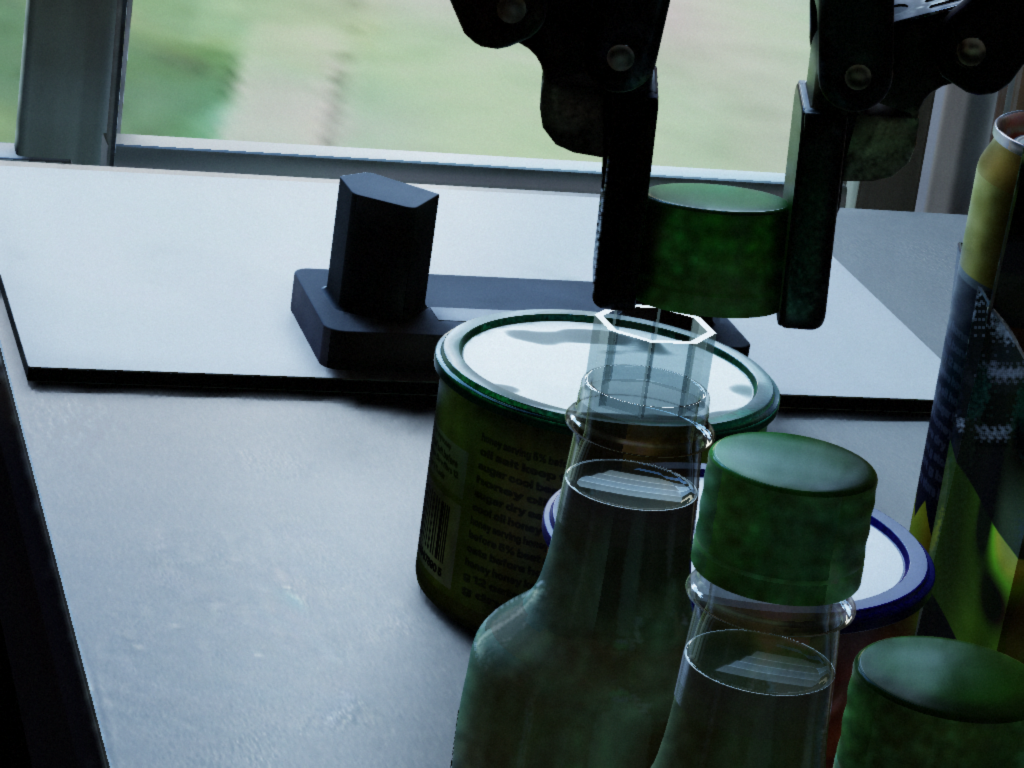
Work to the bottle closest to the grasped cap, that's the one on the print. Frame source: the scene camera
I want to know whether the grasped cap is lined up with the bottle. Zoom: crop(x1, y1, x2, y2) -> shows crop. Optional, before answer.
crop(420, 50, 840, 470)
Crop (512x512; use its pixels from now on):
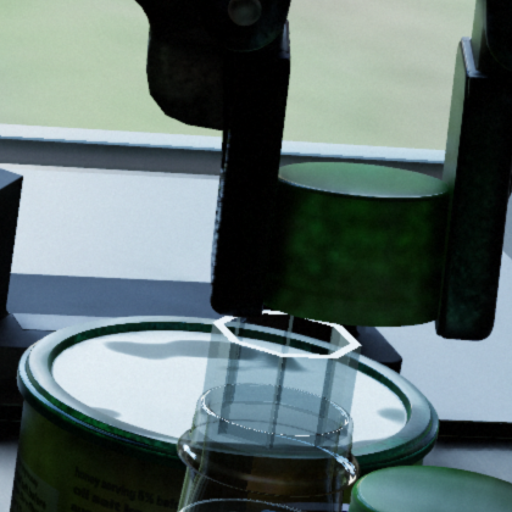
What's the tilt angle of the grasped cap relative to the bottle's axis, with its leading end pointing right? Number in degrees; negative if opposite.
+3.4
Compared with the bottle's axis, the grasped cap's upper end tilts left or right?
left
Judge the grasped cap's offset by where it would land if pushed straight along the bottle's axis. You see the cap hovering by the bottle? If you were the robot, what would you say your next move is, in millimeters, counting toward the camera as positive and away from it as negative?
+3 mm
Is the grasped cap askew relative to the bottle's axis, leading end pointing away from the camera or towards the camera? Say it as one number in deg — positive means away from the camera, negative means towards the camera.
-5.1
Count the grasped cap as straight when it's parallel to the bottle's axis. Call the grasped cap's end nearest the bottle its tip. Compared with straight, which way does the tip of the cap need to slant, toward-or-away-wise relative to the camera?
Away from the camera
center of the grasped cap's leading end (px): (350, 305)
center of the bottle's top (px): (287, 333)
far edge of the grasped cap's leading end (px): (353, 286)
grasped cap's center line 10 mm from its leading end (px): (357, 234)
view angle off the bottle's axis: 72.0 degrees
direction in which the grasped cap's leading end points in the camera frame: [-0.08, 0.97, 0.24]
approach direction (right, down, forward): [-0.13, 0.93, 0.33]
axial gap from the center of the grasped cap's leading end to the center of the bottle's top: 4 mm
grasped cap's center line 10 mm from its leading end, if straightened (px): (361, 236)
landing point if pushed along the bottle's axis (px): (345, 335)
